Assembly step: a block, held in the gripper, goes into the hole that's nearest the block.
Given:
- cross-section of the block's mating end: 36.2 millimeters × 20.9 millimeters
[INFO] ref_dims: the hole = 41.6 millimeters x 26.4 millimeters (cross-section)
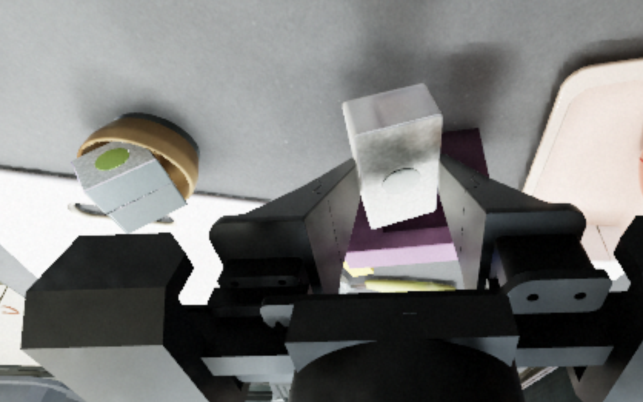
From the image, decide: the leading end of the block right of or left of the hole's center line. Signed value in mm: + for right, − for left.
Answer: -7.3
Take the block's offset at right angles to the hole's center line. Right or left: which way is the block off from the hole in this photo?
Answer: It's off to the left.
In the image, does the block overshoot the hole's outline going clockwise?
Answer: No.
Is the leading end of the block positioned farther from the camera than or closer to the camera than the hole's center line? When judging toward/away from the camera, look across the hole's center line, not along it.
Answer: closer
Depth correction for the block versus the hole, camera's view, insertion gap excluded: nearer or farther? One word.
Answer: farther
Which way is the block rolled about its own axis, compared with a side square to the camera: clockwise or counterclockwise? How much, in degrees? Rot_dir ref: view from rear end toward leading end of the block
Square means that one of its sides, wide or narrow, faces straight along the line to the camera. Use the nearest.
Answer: 14° counterclockwise
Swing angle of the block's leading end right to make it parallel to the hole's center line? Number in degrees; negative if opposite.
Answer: 6
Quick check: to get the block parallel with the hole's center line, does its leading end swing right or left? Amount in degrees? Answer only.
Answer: 6° right
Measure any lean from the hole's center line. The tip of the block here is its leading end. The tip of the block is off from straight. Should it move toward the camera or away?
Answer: toward
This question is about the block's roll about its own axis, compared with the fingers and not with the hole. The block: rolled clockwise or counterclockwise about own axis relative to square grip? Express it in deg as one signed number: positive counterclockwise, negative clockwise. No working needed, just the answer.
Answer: 17
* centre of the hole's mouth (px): (413, 210)
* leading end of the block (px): (398, 205)
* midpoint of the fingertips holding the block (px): (402, 162)
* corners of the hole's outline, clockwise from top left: (378, 196), (447, 189), (451, 226), (376, 233)
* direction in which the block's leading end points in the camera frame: [0.04, 0.59, 0.80]
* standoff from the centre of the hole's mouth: 12.1 mm
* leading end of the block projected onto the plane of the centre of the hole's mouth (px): (401, 217)
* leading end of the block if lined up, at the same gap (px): (410, 197)
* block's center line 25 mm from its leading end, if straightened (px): (390, 175)
